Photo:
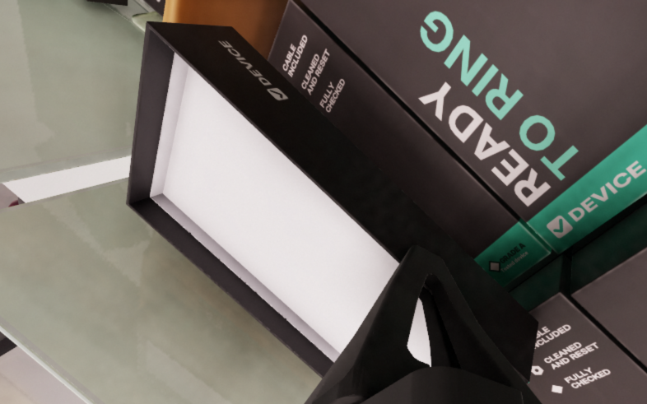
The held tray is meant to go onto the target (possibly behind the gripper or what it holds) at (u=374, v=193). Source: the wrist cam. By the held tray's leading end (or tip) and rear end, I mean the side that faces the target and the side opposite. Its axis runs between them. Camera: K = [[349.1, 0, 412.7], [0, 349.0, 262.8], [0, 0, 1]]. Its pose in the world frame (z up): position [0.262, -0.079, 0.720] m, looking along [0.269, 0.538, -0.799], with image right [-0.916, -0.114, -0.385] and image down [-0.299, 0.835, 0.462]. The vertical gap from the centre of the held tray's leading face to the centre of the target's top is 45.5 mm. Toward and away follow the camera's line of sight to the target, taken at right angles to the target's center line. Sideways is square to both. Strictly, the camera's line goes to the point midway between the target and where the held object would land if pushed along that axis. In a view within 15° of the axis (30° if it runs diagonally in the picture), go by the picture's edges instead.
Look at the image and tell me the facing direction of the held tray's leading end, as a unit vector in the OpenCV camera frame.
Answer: [0.38, -0.49, 0.79]
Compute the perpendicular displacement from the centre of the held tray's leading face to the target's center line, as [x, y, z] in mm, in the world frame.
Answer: [6.0, -12.4, 0.0]
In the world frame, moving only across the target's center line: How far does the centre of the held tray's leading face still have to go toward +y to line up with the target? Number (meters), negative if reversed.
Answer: -0.0124
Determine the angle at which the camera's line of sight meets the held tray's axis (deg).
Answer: 44°
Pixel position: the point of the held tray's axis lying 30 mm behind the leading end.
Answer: (309, 271)
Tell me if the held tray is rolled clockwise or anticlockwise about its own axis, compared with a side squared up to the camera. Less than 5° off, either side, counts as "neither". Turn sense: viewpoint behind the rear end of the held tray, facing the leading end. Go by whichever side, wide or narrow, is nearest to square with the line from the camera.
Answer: Anticlockwise
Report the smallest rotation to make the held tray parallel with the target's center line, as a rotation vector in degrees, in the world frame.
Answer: [1, 1, 0]
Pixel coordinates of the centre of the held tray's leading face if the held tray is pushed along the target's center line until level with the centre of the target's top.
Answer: (381, 214)
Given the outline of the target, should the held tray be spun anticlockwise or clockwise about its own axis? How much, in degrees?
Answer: Anticlockwise, 1°
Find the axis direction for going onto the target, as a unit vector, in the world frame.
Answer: [0.00, 0.00, -1.00]
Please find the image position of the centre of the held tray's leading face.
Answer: (343, 243)
